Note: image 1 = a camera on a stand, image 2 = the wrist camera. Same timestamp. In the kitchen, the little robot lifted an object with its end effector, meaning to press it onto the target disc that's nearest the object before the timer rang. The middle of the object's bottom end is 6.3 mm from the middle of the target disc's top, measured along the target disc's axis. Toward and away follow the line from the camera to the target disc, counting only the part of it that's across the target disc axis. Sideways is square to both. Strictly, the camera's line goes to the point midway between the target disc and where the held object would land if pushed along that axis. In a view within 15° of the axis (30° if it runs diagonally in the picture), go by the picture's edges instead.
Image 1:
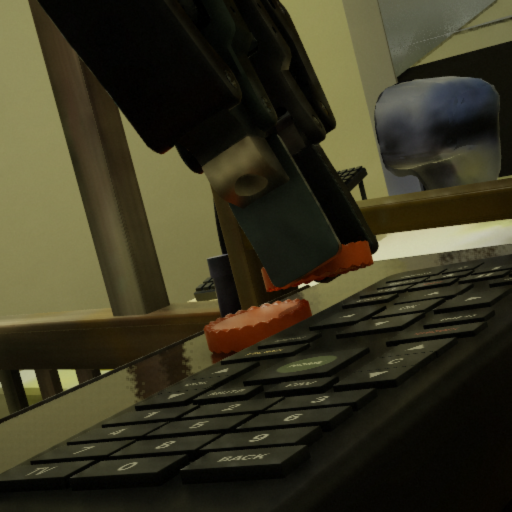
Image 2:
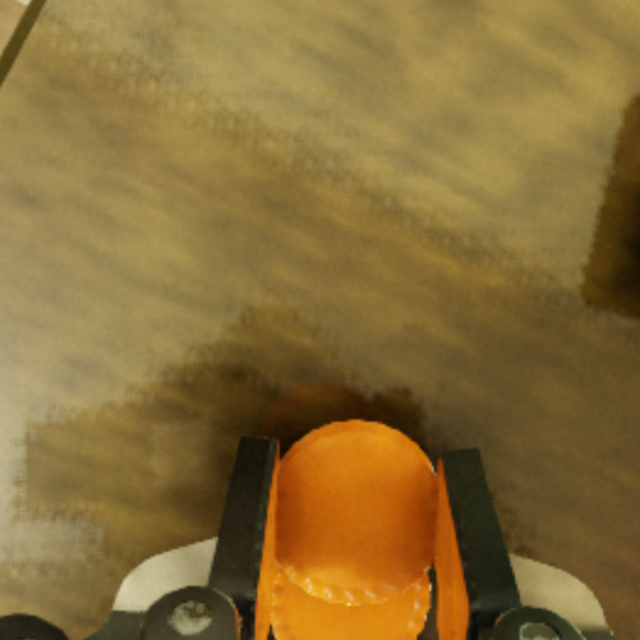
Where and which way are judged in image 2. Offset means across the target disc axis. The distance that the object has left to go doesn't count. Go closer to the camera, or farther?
Farther.
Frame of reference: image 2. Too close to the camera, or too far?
Too close.
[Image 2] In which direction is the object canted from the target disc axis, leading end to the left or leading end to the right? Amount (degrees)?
11° right
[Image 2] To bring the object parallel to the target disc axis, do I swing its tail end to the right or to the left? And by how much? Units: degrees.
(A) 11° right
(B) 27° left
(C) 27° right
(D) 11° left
A
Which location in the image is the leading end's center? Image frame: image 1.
[320, 278]
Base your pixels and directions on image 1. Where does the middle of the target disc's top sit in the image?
[255, 314]
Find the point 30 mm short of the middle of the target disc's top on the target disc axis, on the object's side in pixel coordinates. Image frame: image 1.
[229, 215]
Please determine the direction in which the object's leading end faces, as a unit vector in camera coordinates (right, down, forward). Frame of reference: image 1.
[0.25, 0.97, -0.08]
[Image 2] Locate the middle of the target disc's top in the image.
[351, 601]
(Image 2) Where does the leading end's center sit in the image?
[355, 503]
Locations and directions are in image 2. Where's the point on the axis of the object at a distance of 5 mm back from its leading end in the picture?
[355, 515]
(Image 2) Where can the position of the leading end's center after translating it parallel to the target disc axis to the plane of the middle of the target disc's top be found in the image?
[348, 491]
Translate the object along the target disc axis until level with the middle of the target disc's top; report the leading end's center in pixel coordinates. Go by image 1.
[325, 299]
